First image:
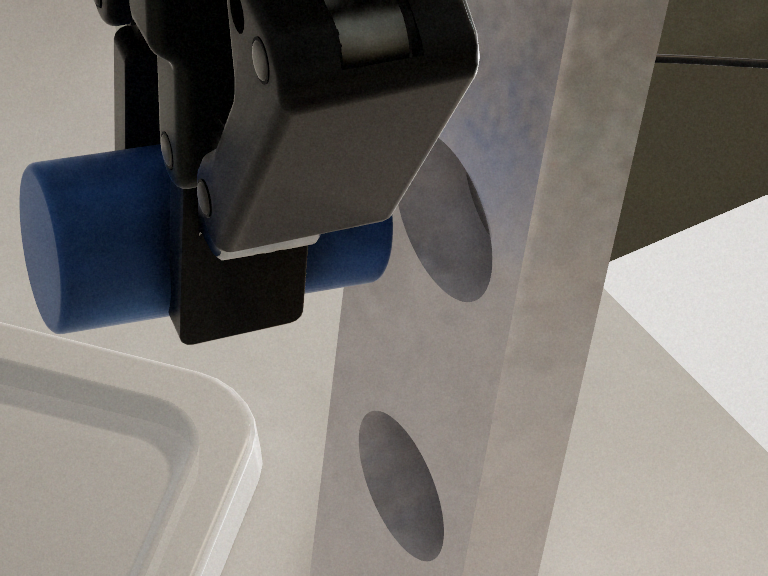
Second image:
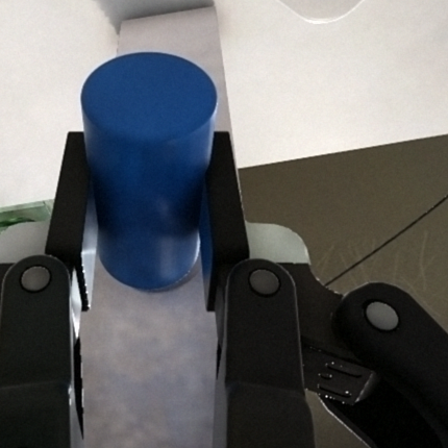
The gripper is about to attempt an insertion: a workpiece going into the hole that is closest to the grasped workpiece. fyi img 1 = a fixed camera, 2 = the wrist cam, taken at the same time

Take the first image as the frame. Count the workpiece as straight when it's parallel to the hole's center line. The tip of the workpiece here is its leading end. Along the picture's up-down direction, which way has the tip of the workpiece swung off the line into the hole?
Downward
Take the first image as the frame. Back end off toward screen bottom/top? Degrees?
Toward screen top, 10°
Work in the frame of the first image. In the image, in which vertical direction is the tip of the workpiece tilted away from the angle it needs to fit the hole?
Down
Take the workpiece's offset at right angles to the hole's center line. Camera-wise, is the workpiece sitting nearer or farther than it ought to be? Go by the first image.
nearer
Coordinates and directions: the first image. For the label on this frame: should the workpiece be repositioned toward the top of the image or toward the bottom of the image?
Bottom
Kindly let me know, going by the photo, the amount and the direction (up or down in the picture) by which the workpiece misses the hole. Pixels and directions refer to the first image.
Up, 8 mm
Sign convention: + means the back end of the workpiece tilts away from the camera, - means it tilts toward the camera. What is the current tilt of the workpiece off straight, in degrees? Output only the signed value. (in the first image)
+5
